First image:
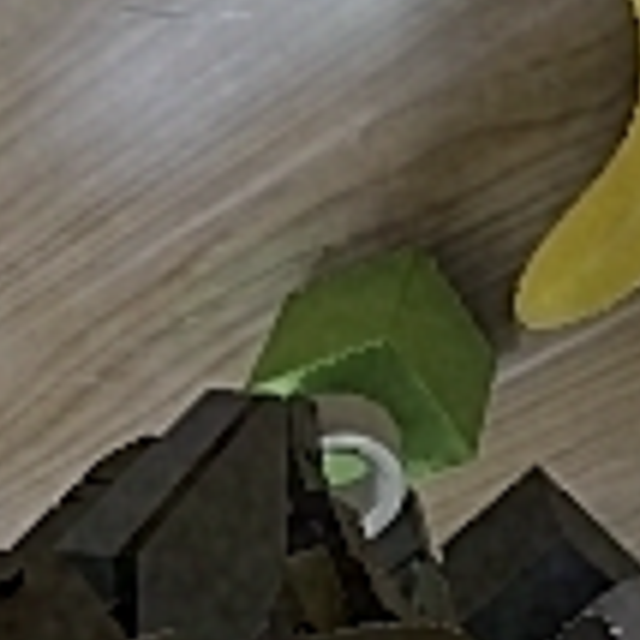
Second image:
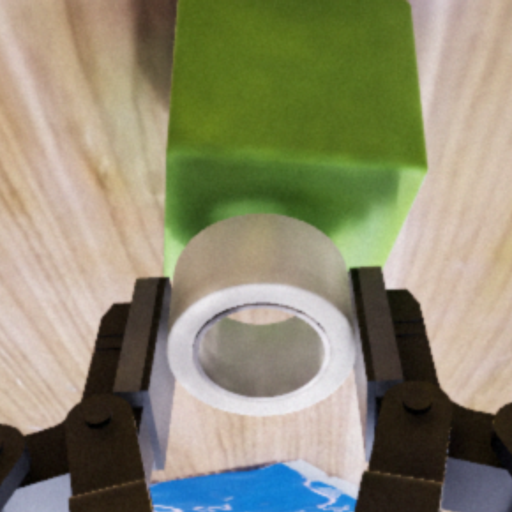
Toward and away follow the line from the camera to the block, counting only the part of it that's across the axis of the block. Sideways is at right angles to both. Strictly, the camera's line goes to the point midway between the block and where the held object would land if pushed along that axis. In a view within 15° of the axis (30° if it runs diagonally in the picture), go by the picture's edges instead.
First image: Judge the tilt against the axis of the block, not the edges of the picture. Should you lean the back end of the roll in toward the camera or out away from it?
away
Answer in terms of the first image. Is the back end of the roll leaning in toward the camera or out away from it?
toward
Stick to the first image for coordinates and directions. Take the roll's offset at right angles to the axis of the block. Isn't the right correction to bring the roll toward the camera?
No
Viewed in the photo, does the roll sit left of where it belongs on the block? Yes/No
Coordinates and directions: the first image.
Yes
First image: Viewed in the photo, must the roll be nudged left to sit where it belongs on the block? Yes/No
No
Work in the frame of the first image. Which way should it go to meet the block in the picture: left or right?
Right
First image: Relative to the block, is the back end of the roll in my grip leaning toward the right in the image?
Yes
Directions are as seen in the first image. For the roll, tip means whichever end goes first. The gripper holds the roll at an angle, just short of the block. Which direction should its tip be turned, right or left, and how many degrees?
Right, 13 degrees
